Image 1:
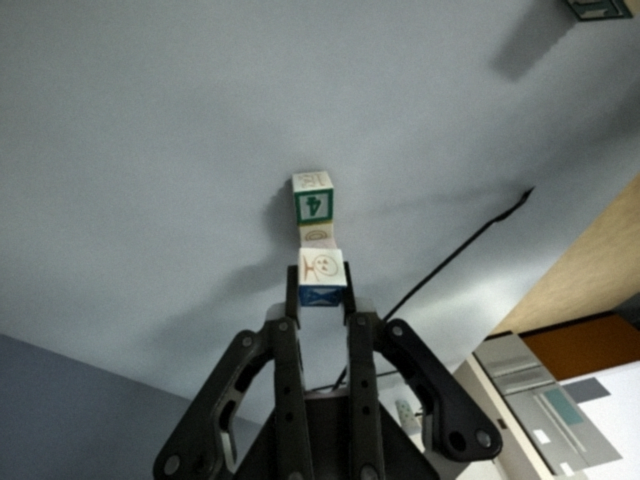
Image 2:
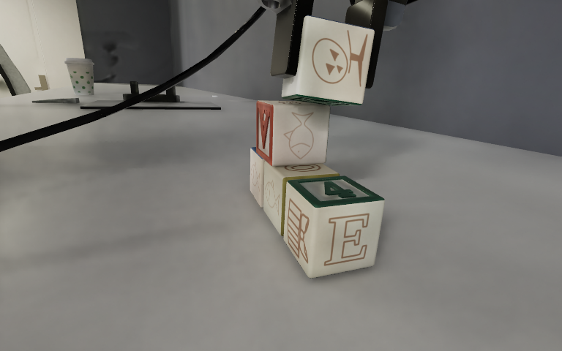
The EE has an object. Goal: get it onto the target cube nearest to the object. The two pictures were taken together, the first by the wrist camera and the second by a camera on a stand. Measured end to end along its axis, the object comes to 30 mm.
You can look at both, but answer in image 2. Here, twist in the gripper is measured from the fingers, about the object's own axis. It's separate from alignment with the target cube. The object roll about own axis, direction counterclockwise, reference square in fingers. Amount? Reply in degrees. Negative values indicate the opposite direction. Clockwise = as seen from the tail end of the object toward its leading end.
-9.1
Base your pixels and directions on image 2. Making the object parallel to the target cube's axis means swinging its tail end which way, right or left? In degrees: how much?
Left, 4.1°
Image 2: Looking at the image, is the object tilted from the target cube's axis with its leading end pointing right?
No
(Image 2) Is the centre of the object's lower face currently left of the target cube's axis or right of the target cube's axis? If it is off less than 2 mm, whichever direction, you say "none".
Right
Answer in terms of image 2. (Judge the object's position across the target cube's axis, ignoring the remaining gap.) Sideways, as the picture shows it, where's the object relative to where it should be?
Too far right
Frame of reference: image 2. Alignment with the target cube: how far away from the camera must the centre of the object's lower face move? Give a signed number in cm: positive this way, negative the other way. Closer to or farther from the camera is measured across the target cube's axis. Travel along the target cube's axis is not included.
-0.20
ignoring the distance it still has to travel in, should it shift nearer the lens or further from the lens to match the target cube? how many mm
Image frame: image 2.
nearer the lens, 2.0 mm
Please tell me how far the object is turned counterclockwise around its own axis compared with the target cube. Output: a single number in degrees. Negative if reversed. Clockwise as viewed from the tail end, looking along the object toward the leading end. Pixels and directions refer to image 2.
-8.1
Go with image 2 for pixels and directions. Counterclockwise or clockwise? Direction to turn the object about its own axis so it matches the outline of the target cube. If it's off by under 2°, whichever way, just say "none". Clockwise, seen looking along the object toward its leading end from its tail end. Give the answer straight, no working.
Counterclockwise
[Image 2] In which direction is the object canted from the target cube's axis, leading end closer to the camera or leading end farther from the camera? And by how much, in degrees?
Closer, 7.3°
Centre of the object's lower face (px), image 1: (318,260)
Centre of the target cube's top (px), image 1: (316,232)
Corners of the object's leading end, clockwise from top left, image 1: (299,246), (341,248), (334,272), (297,271)
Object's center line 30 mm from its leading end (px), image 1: (320,296)
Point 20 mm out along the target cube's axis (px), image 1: (320,247)
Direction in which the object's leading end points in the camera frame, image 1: [-0.06, -0.73, 0.68]
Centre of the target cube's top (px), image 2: (306,170)
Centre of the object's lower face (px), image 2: (318,101)
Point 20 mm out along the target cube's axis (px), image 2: (309,129)
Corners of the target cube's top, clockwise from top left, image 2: (272,167), (325,164), (341,173), (283,177)
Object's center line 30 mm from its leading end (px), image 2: (328,32)
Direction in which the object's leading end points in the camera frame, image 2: [-0.12, 0.97, 0.19]
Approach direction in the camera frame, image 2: [-0.04, 0.95, 0.31]
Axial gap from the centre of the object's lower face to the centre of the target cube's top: 3.26 cm
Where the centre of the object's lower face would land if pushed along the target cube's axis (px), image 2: (313,169)
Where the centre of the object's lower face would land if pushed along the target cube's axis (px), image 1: (311,232)
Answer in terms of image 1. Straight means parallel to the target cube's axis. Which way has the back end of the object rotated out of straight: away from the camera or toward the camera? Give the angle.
Away from the camera, 3.7°
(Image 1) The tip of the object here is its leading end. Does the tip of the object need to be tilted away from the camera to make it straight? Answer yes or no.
yes
